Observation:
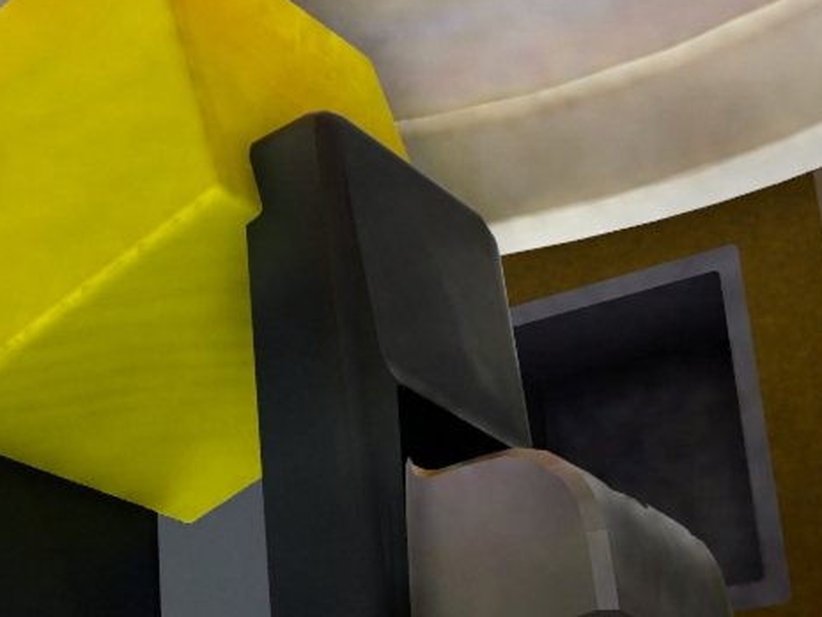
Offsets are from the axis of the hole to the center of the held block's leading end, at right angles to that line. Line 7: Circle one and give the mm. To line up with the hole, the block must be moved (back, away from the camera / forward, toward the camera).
Forward, toward the camera, 2 mm
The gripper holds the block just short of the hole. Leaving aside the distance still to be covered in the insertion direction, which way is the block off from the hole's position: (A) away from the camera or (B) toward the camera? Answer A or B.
A
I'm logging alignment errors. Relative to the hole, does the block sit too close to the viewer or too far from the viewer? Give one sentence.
It sits too far from the viewer.
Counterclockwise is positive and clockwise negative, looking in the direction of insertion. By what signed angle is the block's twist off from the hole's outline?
+18°
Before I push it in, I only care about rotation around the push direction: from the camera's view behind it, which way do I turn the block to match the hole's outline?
Clockwise
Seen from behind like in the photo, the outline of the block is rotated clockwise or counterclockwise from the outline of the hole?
counterclockwise
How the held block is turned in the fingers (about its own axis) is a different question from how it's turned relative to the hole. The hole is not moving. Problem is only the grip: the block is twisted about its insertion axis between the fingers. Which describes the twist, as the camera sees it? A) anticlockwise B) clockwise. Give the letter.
A
